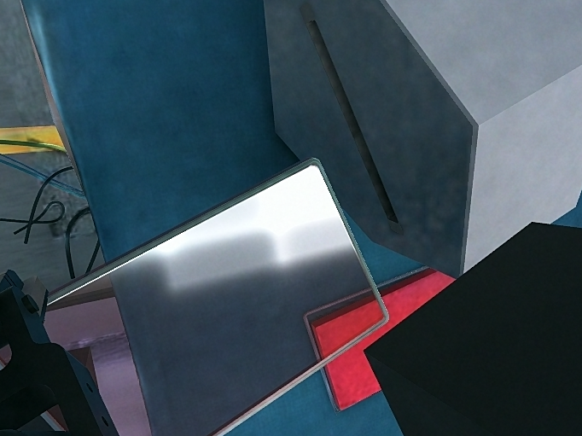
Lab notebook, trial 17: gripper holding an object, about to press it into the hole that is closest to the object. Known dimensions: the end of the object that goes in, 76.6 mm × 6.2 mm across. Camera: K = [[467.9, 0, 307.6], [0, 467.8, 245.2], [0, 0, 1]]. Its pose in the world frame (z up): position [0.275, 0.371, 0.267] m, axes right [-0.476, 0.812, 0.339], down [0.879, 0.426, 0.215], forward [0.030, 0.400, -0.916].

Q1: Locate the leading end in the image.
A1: [355, 241]
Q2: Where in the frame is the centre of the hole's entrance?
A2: [355, 129]
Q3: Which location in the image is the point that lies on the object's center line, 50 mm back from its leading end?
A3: [243, 308]
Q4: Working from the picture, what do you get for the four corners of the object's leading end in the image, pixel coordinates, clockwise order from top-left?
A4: [313, 155], [319, 156], [392, 317], [385, 312]
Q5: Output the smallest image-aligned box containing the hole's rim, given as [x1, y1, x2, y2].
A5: [306, 18, 399, 224]
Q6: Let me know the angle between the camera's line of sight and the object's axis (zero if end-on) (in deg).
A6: 74°
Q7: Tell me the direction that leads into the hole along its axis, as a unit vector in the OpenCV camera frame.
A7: [0.84, -0.50, 0.19]
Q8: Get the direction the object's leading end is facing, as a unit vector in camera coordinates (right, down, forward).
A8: [0.84, -0.50, 0.19]
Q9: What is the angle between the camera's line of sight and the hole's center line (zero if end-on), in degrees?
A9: 67°
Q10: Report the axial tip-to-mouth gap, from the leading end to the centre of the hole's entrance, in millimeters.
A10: 17.0 mm
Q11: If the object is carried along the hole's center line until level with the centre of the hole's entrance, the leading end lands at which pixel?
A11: [390, 219]
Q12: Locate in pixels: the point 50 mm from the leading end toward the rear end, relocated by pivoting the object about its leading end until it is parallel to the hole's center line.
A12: [243, 308]
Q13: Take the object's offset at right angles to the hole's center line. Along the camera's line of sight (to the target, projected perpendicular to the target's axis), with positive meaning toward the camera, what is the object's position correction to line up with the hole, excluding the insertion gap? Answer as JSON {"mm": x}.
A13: {"mm": 13.9}
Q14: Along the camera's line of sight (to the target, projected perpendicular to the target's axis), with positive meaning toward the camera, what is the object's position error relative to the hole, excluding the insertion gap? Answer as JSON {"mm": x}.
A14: {"mm": -13.9}
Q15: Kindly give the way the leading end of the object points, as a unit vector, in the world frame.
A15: [-0.84, 0.55, 0.00]
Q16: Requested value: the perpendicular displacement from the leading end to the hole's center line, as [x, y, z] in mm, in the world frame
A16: [-21.1, -32.3, 2.3]
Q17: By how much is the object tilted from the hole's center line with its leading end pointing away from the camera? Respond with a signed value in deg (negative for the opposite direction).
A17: 0
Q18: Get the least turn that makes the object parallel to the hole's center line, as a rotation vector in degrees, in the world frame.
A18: [0, 0, 0]
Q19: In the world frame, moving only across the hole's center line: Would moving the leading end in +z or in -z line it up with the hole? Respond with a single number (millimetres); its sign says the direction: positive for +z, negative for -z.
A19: 2.3
